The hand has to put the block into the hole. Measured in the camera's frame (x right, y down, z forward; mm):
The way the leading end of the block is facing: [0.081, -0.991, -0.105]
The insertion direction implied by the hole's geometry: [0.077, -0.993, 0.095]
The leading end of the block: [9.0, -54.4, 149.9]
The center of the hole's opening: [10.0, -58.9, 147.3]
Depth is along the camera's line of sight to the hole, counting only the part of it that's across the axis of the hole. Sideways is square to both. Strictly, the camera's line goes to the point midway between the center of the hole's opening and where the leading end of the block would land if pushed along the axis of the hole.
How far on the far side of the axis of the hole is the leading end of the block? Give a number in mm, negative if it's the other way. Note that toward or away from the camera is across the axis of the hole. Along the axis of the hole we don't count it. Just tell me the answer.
2.9

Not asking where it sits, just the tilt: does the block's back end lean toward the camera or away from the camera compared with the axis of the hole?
away

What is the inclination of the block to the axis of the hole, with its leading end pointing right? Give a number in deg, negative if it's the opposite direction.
1

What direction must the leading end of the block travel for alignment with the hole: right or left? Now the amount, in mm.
0.7 mm right
